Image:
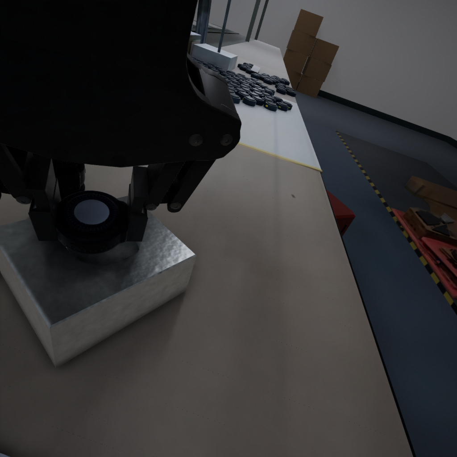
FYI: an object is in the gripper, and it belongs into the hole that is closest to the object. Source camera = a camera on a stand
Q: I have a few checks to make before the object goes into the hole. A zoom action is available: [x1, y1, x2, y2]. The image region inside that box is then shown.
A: [40, 160, 200, 320]
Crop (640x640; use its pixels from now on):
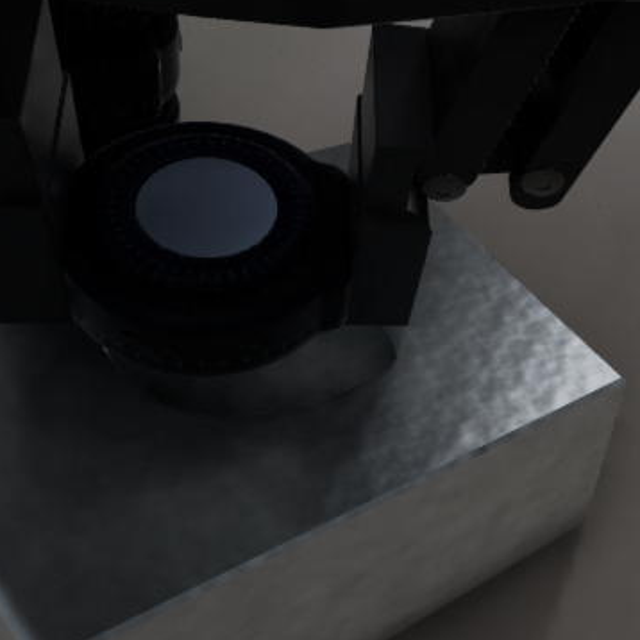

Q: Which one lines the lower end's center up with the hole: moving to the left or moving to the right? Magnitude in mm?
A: Right, 4.5 mm

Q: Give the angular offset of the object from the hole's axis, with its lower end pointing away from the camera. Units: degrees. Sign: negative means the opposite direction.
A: 15

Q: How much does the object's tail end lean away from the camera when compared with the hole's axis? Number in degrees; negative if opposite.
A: -15

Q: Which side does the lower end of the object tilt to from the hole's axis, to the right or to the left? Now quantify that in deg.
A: Right, 1 degree

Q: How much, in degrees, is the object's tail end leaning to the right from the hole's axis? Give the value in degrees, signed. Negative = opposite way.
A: -1
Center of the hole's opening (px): x=259, y=319
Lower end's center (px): x=219, y=270
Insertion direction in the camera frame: [-0.28, 0.76, 0.58]
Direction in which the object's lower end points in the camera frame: [-0.34, 0.57, 0.74]
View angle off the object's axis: 35 degrees
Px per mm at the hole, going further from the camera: 5.6
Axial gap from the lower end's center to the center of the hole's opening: 6.4 mm
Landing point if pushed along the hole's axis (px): x=219, y=311
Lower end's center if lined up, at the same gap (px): x=261, y=279
